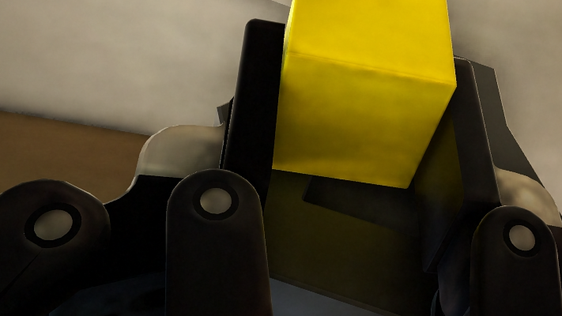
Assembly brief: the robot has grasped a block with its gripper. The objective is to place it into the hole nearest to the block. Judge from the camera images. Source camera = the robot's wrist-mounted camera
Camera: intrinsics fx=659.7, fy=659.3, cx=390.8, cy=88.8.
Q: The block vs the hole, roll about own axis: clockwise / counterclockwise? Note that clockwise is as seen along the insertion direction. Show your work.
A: Across its leading end, its midline runs from (269, 112) to (406, 137)
Matched to the hole, that would run from (273, 103) to (405, 147)
So it's rolled about 12° counterclockwise
=> Counterclockwise

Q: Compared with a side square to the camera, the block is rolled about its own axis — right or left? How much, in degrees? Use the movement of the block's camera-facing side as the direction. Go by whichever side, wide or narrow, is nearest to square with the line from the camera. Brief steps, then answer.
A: Across its leading end, its midline runs from (269, 112) to (406, 137)
Square to the camera, that would run from (272, 104) to (406, 146)
So it's rolled about 11° right
=> Right, 11°

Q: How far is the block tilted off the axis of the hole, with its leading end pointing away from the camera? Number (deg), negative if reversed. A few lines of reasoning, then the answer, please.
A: If it were straight, the block would be seen about 47° from end-on
It's seen about 45° from end-on
Its back end leans 47 - 45 = 2° towards the camera, so its leading end points away from the camera
=> +2

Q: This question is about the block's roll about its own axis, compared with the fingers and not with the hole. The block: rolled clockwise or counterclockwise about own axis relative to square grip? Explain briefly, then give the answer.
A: Across its leading end, its midline runs from (269, 112) to (406, 137)
Square in the fingers, that would run from (269, 115) to (406, 135)
So it's rolled about 3° clockwise
=> Clockwise
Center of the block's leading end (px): (339, 125)
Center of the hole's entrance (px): (396, 167)
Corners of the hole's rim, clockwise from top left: (341, 93), (474, 140), (462, 254), (300, 199)
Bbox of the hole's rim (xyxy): [300, 93, 474, 254]
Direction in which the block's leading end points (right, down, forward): [-0.27, 0.71, 0.65]
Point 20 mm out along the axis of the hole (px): (426, 100)
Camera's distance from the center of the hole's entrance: 14.3 cm
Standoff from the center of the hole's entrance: 4.8 mm
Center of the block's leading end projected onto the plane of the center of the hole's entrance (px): (334, 140)
